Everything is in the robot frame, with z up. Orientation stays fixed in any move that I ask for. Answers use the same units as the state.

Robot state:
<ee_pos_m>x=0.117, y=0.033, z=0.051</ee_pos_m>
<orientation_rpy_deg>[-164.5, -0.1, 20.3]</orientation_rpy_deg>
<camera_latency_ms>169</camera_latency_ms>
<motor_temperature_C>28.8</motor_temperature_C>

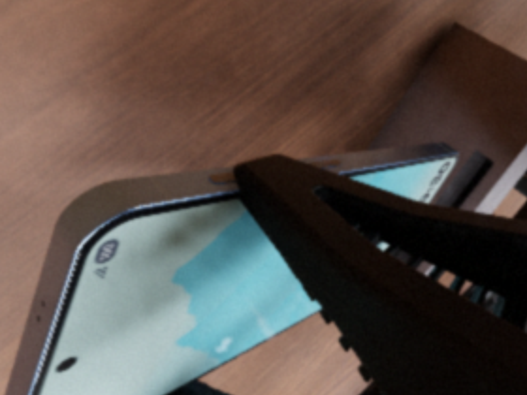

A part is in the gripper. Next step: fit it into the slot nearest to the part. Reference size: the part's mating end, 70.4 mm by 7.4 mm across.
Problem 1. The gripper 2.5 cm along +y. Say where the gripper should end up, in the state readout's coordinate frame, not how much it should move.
x=0.117, y=0.058, z=0.051
